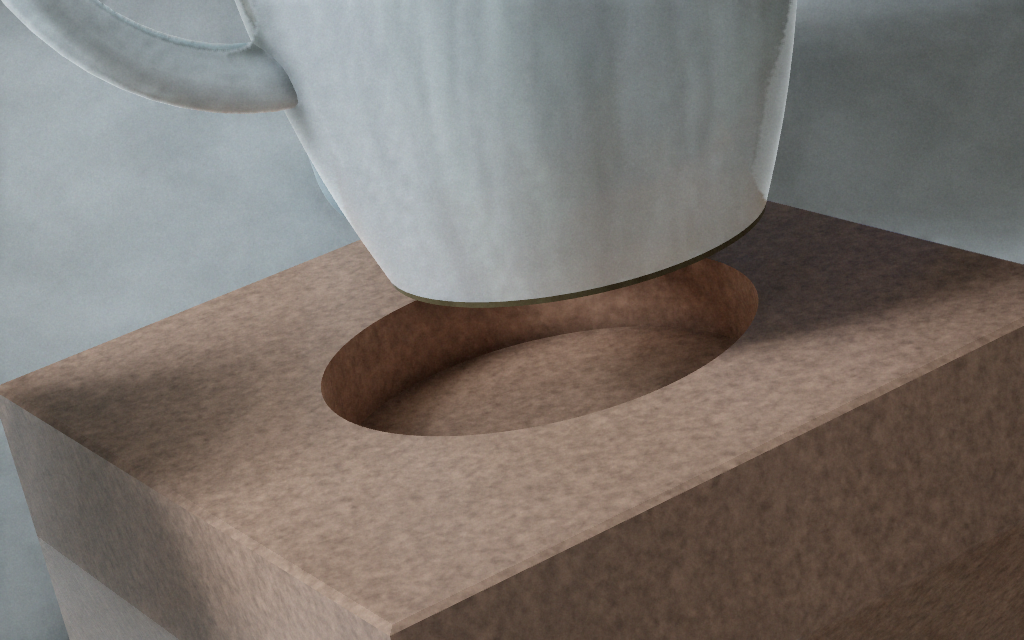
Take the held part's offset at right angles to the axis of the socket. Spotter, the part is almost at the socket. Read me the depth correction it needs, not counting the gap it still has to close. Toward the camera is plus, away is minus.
+0.9 mm
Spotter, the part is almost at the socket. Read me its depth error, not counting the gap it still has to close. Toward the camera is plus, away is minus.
-0.9 mm
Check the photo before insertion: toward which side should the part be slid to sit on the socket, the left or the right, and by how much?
The left, 9.6 mm
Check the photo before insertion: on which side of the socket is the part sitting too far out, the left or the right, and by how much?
The right, 9.6 mm
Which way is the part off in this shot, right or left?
It's off to the right.
